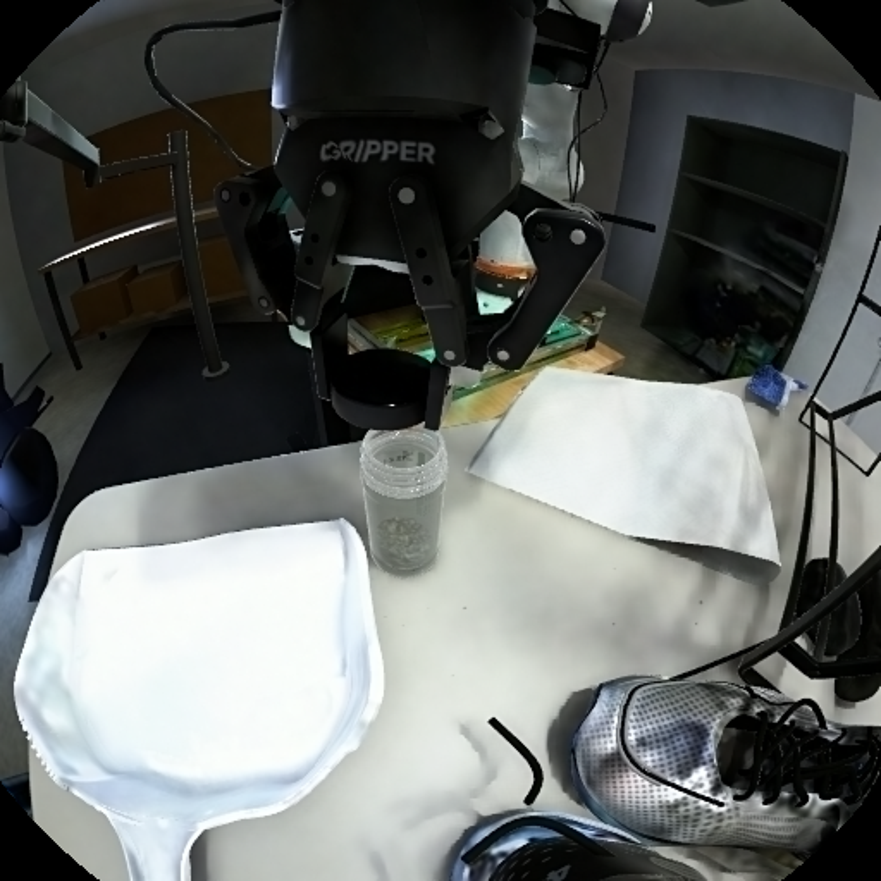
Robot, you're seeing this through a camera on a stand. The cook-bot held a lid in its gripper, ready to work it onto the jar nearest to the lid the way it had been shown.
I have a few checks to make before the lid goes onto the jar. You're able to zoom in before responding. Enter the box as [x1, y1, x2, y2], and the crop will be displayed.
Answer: [270, 340, 500, 570]
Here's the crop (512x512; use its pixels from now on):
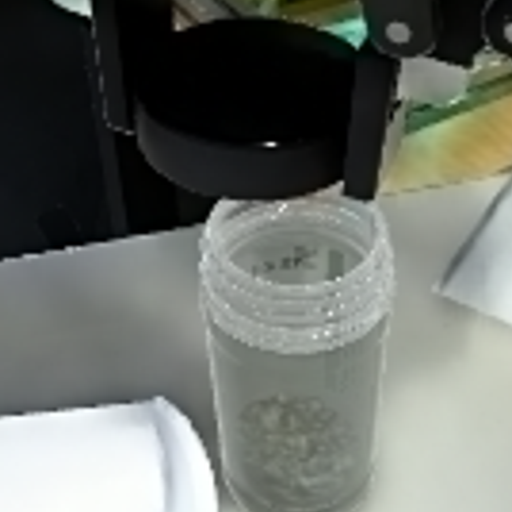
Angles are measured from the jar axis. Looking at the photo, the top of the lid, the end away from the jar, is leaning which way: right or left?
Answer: right
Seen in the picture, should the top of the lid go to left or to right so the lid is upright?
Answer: left
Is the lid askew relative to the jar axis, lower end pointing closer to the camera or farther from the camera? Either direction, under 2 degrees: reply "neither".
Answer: neither
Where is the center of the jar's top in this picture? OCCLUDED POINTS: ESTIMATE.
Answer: (297, 226)
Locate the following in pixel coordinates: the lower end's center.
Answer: (255, 125)
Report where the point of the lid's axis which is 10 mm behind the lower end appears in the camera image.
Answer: (256, 85)
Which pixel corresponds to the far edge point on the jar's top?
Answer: (294, 169)
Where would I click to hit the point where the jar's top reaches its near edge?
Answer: (300, 293)
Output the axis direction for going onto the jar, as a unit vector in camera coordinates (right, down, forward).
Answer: [-0.06, 0.76, 0.65]
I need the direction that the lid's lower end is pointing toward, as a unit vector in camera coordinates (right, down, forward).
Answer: [-0.11, 0.75, 0.66]
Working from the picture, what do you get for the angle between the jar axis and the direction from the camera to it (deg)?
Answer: 48.8
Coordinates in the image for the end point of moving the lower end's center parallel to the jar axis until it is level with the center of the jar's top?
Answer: (258, 227)
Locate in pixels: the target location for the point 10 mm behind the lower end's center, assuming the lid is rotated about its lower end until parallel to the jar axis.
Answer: (254, 84)
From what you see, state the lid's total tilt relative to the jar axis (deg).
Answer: 2.6
